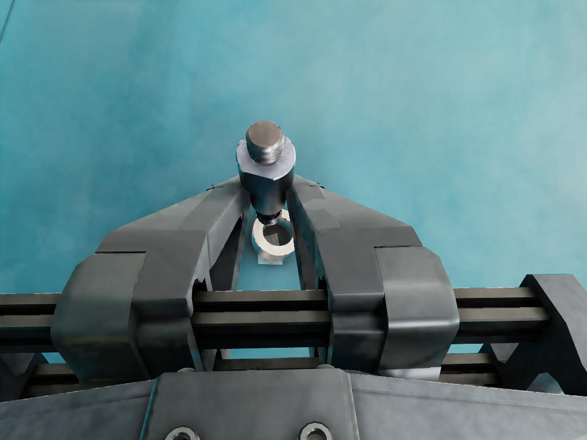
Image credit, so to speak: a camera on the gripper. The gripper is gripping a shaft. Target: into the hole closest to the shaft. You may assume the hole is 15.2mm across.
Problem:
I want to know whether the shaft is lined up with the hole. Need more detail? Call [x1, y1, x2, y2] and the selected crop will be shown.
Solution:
[190, 170, 310, 290]
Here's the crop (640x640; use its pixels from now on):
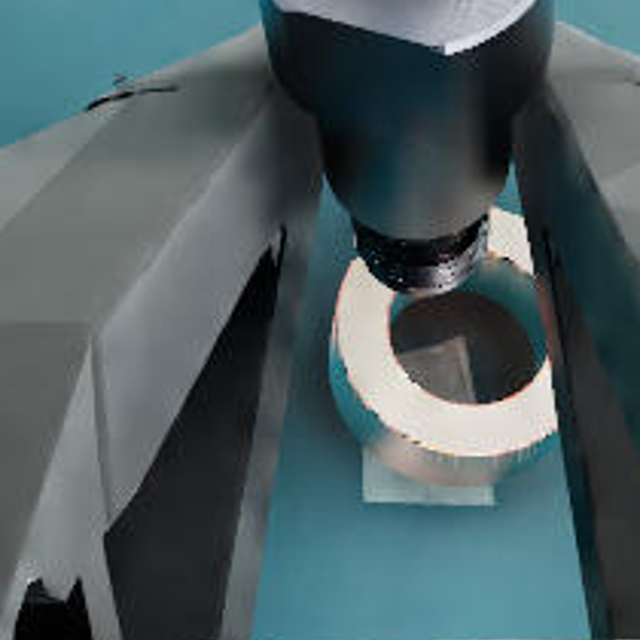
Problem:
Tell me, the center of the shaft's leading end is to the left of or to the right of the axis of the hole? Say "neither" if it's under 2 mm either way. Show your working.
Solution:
Bottom at (423, 241), hole at (470, 326)
Gap along the axis ≈ 11.1 mm
Pushed straight in, it lands at (411, 289)
Its miss has a component of 67.5 px to the left
Scale that way ≈ 10.79 px/mm
Offset = 67.5 / 10.79 = 6.3 mm
=> Left
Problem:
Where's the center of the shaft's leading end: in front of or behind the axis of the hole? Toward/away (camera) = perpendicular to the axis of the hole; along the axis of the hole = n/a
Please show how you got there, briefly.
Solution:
Bottom at (423, 241), hole at (470, 326)
Gap along the axis ≈ 11.1 mm
Pushed straight in, it lands at (411, 289)
Its miss has a component of 18.2 px away from the viewer
Scale that way ≈ 9.99 px/mm
Offset = 18.2 / 9.99 = 1.8 mm
=> Behind
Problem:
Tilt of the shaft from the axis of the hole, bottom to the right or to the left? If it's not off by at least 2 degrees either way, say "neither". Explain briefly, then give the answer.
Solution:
Bottom at (423, 241)
30 mm back along its center line: (415, 91)
If it were straight, that would be at (464, 78)
The difference has a component of 43.4 px to the left
At about 13.53 px/mm, that's 43.4 / 13.53 = 3.2 mm
Its top leans asin(3.2 / 30) = 6° that way, so its bottom points to the right
=> Right
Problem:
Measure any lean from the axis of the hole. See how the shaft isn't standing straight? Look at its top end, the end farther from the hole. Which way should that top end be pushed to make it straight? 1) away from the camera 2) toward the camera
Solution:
1
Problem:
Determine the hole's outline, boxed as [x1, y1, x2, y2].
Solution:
[387, 249, 552, 404]
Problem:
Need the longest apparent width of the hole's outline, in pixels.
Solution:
165 px
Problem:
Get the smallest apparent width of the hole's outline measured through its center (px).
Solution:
152 px
